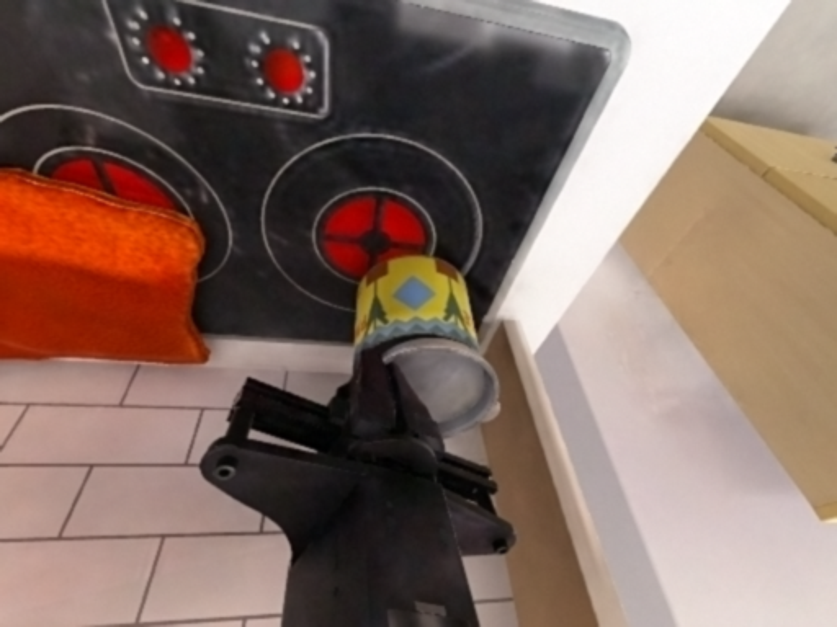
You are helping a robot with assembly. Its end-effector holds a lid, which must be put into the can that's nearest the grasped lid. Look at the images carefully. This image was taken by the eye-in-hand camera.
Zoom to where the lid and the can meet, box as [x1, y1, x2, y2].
[280, 260, 560, 540]
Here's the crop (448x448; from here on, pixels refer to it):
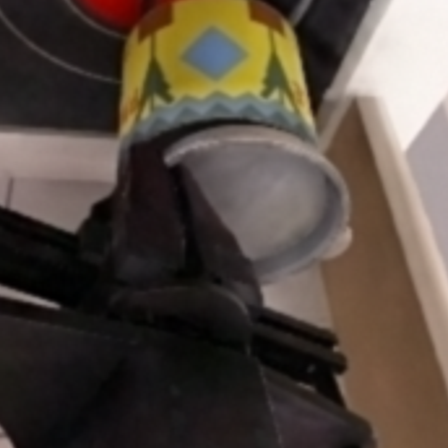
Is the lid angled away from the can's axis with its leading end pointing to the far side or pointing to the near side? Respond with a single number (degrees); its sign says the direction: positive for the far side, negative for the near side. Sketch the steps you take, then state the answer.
Leading end at (236, 197)
10 mm back along its center line: (239, 223)
If it were straight, that would be at (239, 227)
The difference has a component of 3.5 px to the near side
At about 1.65 px/mm, that's 3.5 / 1.65 = 2.1 mm
Its back end leans asin(2.1 / 10) = 12° that way, so its leading end points to the far side
So: +12
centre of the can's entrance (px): (219, 178)
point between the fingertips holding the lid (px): (147, 183)
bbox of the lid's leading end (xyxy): [140, 123, 331, 257]
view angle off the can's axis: 58°
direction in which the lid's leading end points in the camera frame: [-0.05, -0.59, 0.80]
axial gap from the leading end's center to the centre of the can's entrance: 6.6 mm
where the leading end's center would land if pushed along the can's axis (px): (234, 178)
